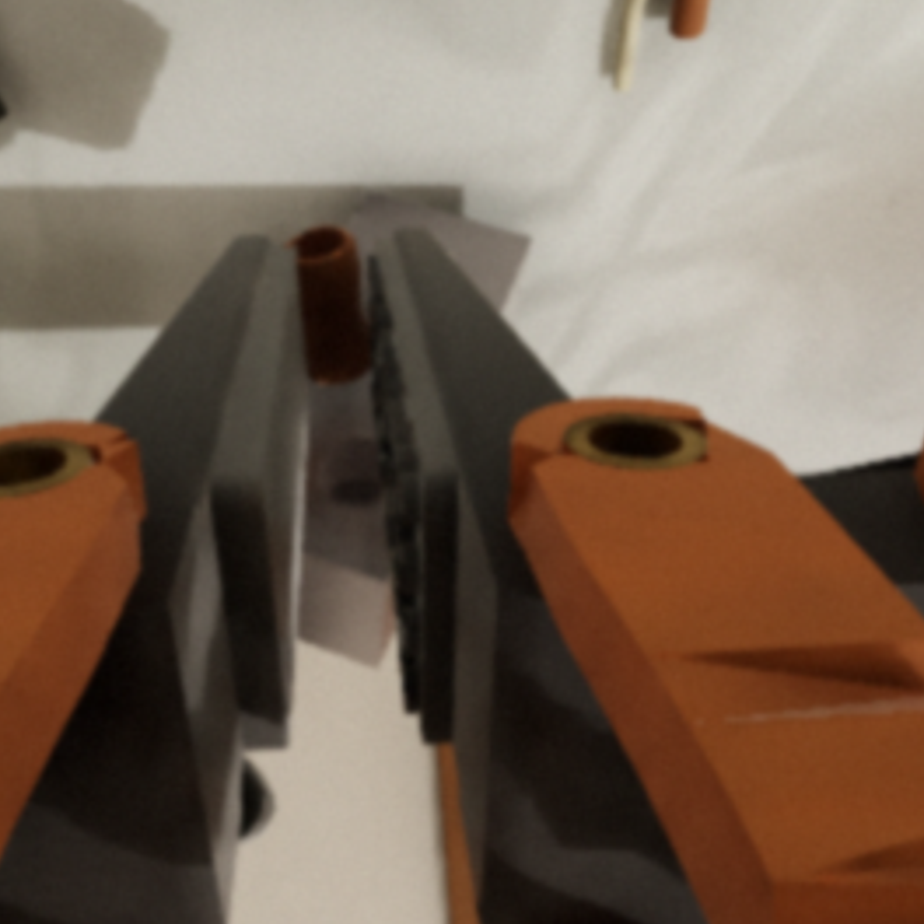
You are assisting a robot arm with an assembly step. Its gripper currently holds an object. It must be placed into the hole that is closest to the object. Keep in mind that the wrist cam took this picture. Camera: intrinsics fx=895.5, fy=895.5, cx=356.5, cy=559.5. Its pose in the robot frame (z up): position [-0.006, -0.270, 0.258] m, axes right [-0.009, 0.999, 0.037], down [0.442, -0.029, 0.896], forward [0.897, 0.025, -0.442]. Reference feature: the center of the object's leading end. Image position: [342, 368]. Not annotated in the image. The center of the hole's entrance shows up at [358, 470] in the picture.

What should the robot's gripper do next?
Tilt the object's rear end 8° right and 13° towards the camera, pivoting on its leading end. Shift the object 2.2 mm right and 9.1 mm towards the camera. Then slide it straight in.

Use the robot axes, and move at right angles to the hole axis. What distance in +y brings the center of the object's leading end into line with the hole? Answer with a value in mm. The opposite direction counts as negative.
+1.8

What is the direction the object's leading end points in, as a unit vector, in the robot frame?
[0.96, 0.14, 0.23]

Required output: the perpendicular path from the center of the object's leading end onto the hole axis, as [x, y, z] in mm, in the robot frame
[0.0, 1.8, 9.2]

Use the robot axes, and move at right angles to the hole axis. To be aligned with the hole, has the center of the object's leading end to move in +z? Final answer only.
Yes

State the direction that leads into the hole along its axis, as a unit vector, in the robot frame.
[1.00, 0.00, 0.00]

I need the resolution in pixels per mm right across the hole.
7.6

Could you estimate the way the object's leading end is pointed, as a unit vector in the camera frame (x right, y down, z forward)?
[0.14, 0.63, 0.76]

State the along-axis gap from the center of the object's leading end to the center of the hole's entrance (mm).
9.6 mm

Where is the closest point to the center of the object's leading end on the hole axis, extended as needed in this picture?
[359, 429]

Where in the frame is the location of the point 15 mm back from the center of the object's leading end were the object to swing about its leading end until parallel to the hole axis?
[341, 282]

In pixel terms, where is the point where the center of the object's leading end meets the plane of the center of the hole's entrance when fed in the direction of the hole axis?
[342, 413]
